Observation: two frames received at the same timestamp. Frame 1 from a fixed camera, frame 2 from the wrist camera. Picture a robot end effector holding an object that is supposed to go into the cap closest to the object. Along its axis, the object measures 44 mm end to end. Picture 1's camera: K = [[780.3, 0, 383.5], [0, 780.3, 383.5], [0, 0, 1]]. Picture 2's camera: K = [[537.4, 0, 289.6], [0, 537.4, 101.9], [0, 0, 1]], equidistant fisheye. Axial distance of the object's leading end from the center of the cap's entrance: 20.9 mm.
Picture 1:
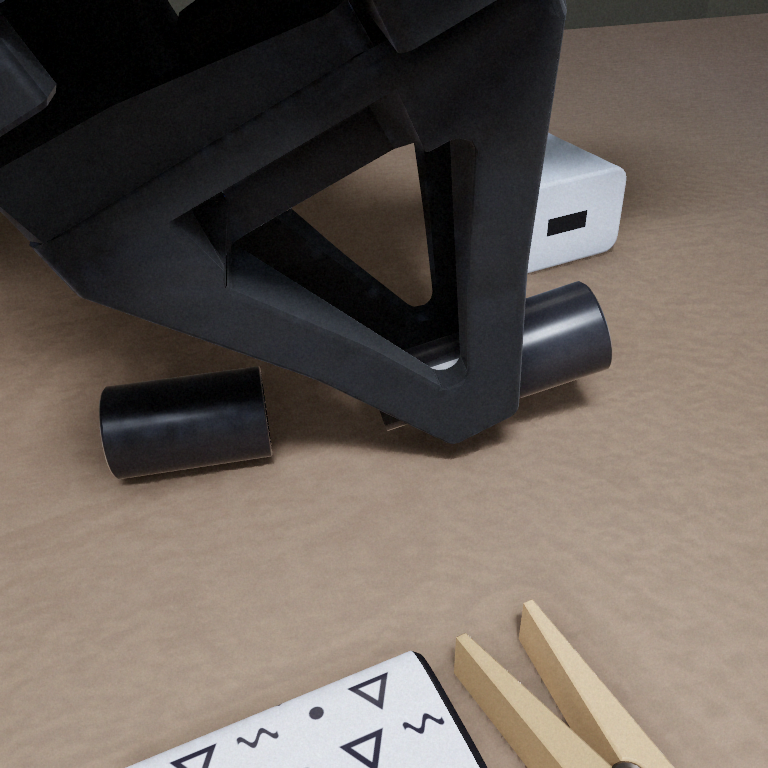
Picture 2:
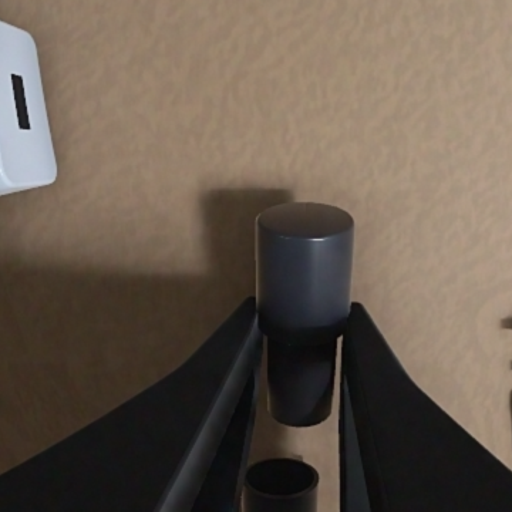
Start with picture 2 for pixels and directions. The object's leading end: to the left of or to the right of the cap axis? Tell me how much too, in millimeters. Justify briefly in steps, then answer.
Leading end at (300,406), cap at (280,476)
Gap along the axis ≈ 20.9 mm
Pushed straight in, it lands at (298,483)
Its miss has a component of 18.0 px to the right
Scale that way ≈ 4.48 px/mm
Offset = 18.0 / 4.48 = 4.0 mm
Answer: Right, 4.0 mm
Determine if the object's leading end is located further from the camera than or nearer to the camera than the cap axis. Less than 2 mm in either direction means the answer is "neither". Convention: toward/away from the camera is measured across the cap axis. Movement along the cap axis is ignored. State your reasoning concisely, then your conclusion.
Picture 2: leading end at (300,406), cap at (280,476)
Picture 1: leading end at (376,397), cap at (266,410)
Let g be the gap along the axis, d the offset away from picture 2's camera, and s the offset to the right in picture 2
s ≈ 4.0 mm
In picture 2 it looks 15.4 mm out along the axis: 0.82 g + 0.57 d - 0.01 s = 15.4
In picture 1 it looks 0.4 mm across the axis (down is positive): 0.76 d + 0.64 s = 0.4
Solving: g = 20.8 mm, d = -2.8 mm
Answer: Nearer
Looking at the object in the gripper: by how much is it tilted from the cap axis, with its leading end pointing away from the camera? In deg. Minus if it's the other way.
14
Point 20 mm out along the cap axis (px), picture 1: (368,396)
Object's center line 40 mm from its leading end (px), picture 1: (576,330)
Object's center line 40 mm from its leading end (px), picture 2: (305,236)
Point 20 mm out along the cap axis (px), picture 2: (281,403)
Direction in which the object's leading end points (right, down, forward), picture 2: [-0.02, 0.99, 0.15]
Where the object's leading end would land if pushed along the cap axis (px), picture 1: (266,412)
